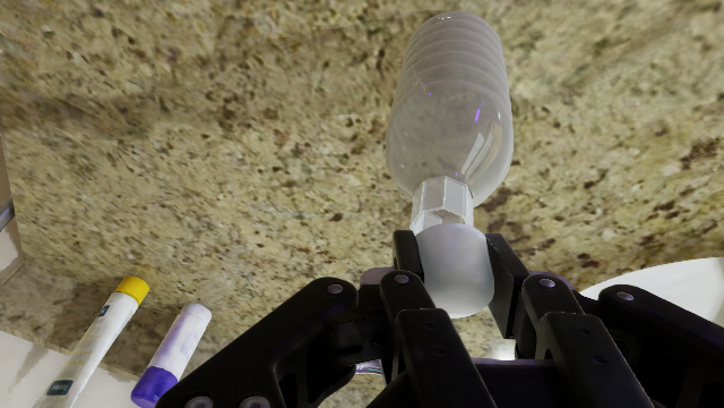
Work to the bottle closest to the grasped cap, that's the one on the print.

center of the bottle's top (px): [440, 230]
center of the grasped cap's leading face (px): [447, 247]
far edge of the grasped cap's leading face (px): [445, 270]
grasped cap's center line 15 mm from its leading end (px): [452, 282]
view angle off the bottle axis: 43.4 deg
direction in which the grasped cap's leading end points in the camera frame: [0.01, -0.73, 0.69]
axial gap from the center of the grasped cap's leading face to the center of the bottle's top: 4.8 mm
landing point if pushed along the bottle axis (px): [448, 238]
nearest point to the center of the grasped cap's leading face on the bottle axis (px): [440, 239]
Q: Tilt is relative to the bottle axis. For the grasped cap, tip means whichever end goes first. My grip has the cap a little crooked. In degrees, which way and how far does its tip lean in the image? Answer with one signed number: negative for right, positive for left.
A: 9.3°
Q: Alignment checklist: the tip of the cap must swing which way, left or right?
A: right
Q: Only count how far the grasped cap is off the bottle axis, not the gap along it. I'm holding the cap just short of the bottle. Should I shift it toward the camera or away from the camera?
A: I should shift it toward the camera.
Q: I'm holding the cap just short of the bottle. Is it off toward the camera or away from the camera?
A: It's off away from the camera.
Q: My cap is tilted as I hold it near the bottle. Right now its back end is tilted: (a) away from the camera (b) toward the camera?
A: a
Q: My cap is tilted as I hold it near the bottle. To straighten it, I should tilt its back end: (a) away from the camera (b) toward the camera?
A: b
